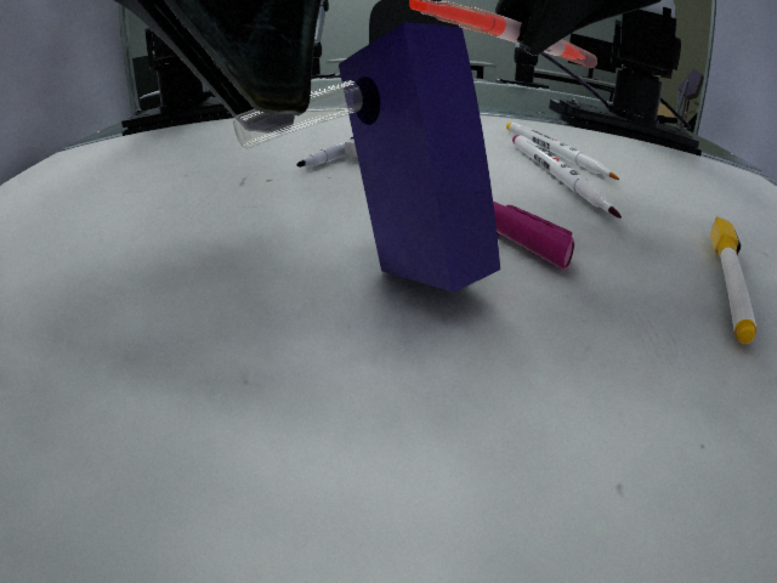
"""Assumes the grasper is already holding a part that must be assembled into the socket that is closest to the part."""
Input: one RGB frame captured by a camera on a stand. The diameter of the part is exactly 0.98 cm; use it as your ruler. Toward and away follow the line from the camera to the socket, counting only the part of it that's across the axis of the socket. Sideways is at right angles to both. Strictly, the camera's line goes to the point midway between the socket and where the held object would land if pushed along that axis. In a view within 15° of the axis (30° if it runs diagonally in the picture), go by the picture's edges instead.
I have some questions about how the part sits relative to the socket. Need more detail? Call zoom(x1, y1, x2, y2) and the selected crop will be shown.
zoom(240, 40, 430, 230)
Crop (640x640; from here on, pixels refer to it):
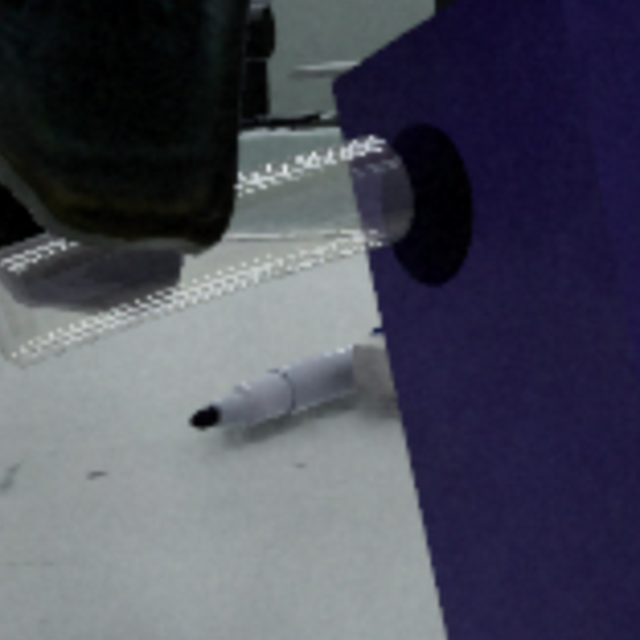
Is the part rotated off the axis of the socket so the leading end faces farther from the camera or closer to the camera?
Farther
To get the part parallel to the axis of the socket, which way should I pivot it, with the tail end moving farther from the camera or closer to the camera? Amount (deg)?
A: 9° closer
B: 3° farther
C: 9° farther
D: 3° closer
B
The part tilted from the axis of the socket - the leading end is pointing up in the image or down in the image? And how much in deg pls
8° up
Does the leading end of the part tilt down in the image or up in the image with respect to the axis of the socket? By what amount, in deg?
8° up
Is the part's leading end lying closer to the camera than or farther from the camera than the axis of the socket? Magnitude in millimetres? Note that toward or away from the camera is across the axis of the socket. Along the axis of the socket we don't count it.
4.1 mm farther
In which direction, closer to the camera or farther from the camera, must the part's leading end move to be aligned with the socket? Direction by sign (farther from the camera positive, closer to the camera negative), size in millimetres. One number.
-4.1
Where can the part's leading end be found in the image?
[378, 190]
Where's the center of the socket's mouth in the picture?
[424, 204]
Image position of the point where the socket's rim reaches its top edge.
[416, 122]
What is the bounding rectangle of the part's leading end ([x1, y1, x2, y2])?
[345, 136, 413, 243]
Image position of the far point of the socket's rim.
[381, 209]
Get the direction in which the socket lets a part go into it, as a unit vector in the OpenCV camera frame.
[0.81, -0.35, 0.47]
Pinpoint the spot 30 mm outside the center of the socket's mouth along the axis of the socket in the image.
[82, 257]
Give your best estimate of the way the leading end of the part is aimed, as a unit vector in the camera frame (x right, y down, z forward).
[0.76, -0.48, 0.44]
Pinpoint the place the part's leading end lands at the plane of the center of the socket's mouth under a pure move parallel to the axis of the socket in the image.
[397, 188]
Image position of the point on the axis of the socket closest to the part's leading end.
[405, 206]
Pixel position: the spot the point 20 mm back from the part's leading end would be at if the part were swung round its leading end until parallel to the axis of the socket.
[160, 221]
